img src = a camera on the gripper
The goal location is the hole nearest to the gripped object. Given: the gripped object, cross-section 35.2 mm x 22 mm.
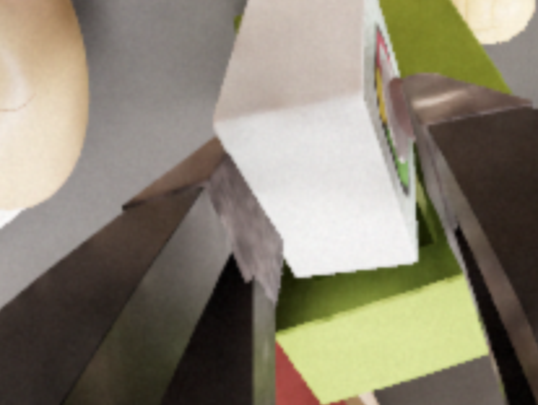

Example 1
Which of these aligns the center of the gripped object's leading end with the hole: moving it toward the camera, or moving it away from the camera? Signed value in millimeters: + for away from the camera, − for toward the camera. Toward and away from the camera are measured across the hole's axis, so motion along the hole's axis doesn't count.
5.4
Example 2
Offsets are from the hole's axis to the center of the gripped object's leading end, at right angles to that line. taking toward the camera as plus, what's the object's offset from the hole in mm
+5.4 mm
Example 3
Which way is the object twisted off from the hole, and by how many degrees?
Clockwise, 14°
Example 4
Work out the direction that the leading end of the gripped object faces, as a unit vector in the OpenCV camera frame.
[0.28, 0.68, 0.68]
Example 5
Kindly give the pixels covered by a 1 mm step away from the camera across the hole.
3.7
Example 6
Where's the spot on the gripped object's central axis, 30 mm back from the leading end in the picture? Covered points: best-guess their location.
(309, 66)
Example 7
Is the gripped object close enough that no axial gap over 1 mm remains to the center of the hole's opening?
no
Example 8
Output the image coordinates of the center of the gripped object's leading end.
(359, 194)
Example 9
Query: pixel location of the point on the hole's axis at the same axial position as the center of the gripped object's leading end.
(350, 176)
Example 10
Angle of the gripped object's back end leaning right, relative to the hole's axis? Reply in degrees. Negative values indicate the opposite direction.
-1
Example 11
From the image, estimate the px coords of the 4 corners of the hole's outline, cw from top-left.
(284, 145), (390, 110), (441, 240), (310, 282)
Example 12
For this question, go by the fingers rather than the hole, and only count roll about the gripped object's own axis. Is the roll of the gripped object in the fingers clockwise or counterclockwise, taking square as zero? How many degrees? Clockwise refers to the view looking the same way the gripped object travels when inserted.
clockwise, 7°
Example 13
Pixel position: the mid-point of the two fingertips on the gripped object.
(328, 108)
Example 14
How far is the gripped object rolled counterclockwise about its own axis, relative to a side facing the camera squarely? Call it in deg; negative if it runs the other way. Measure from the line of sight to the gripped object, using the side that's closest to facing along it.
-17
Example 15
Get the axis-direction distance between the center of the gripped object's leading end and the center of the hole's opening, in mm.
3.5 mm
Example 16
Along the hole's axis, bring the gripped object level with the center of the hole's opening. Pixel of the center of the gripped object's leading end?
(363, 207)
